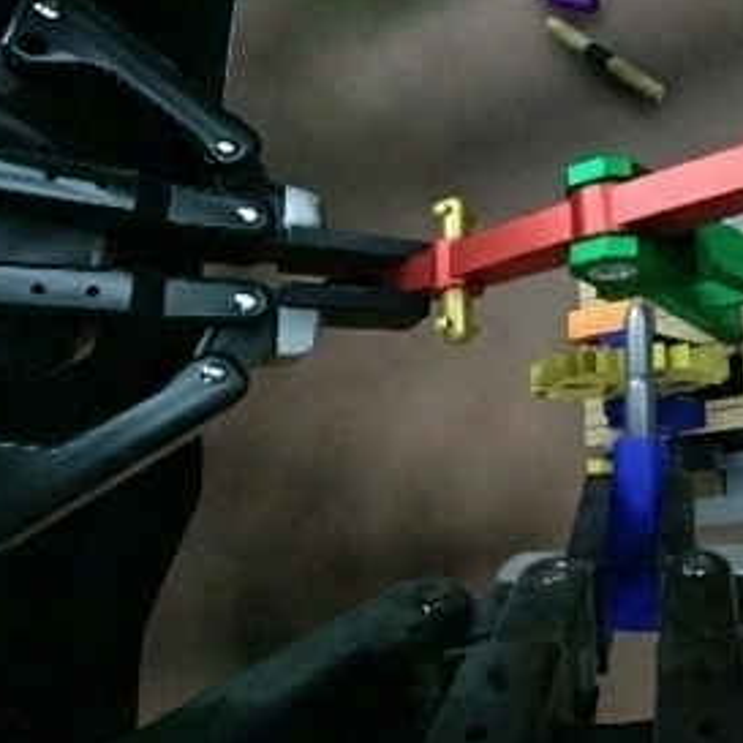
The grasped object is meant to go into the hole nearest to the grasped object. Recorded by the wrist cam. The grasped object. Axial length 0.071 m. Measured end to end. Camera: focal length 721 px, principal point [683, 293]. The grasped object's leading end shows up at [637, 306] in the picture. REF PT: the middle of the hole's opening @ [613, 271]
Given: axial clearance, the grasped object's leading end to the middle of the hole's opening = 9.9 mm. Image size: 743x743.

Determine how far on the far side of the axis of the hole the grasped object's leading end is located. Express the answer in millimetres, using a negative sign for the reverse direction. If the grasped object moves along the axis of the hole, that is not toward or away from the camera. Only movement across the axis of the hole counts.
-2.7
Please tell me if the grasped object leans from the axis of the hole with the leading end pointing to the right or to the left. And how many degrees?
right, 3 degrees
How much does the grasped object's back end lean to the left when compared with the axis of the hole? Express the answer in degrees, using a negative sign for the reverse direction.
3
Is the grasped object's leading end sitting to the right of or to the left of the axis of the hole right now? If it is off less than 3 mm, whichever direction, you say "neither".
right
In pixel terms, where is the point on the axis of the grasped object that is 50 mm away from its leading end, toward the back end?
[642, 523]
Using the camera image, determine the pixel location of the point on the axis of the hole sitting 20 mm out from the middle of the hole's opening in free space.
[618, 351]
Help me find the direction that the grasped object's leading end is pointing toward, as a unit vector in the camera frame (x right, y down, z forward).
[-0.03, -0.97, 0.25]
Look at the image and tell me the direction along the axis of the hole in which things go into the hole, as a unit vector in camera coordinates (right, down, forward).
[-0.09, -0.96, 0.27]
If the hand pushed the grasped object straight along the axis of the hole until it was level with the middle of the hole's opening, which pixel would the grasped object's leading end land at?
[634, 267]
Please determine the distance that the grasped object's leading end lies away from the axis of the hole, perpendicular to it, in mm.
6.1 mm
